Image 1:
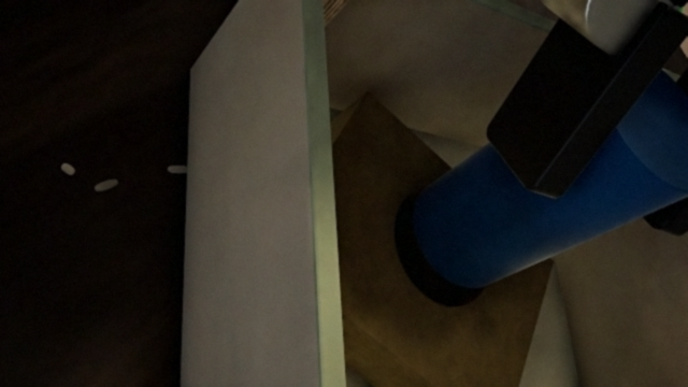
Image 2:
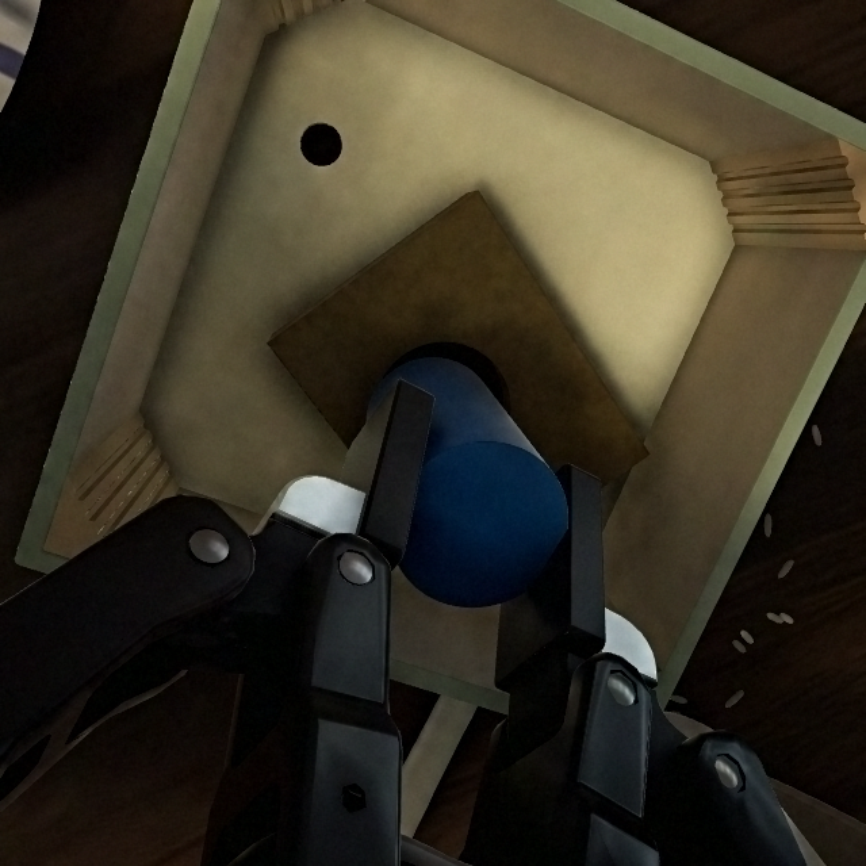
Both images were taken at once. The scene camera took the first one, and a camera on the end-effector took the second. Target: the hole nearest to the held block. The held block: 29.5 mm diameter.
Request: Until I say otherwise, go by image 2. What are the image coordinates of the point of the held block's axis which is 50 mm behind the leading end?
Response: (470, 505)

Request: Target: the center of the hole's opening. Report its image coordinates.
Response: (443, 410)

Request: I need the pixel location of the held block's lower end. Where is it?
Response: (430, 420)

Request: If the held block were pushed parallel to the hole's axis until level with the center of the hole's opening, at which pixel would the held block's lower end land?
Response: (429, 416)

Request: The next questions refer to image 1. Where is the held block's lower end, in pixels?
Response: (460, 233)

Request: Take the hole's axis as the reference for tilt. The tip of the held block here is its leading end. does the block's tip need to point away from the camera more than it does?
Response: no

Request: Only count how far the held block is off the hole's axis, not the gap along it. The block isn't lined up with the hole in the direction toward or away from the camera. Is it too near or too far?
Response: Too far

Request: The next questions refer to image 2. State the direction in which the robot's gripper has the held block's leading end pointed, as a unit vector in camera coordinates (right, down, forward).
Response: [-0.14, -0.31, 0.94]

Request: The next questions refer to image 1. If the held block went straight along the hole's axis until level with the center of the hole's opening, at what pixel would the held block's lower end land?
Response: (450, 237)

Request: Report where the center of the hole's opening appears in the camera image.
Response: (444, 245)

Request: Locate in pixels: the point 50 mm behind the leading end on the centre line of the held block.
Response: (618, 143)

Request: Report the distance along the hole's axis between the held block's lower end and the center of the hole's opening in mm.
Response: 3.7 mm

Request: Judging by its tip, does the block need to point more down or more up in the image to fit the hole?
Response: up

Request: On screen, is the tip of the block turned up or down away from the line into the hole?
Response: down

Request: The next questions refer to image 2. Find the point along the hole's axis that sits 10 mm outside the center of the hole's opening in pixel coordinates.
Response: (448, 420)

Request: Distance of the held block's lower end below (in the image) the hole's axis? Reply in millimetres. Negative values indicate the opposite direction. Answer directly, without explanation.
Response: 1.3
